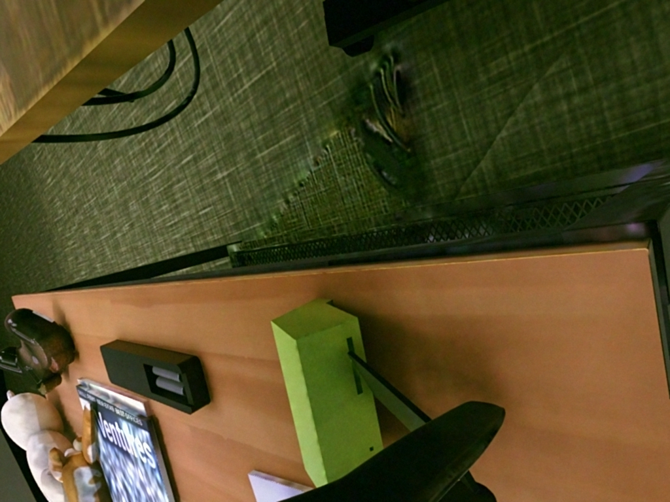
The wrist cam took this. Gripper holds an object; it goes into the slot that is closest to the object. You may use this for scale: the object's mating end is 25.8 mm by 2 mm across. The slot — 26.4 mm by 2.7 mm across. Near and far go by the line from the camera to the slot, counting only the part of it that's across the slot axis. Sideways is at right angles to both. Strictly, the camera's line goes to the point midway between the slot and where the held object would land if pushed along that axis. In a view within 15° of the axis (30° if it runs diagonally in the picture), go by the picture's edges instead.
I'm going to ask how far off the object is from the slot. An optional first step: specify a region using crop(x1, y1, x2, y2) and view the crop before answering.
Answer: crop(300, 290, 450, 440)
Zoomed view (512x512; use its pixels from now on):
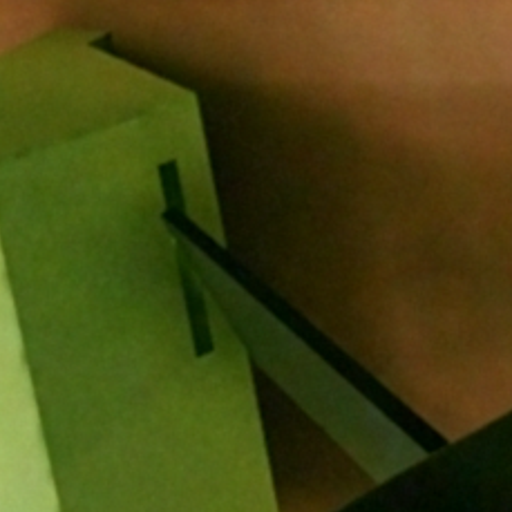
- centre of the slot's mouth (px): (186, 259)
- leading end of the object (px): (210, 280)
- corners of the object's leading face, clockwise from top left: (155, 210), (168, 200), (262, 347), (250, 357)
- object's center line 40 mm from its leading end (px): (378, 436)
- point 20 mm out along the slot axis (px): (265, 314)
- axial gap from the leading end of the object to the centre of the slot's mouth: 2.2 mm
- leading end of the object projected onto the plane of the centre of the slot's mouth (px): (202, 275)
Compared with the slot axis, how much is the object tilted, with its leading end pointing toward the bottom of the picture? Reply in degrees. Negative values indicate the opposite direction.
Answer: -4
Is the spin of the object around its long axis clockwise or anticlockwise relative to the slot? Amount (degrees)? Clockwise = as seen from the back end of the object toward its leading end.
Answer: anticlockwise, 21°
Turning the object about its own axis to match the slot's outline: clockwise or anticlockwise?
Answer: clockwise
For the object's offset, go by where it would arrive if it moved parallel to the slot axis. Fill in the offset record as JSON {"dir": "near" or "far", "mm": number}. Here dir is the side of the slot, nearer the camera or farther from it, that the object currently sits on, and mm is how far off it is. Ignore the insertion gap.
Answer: {"dir": "far", "mm": 3.3}
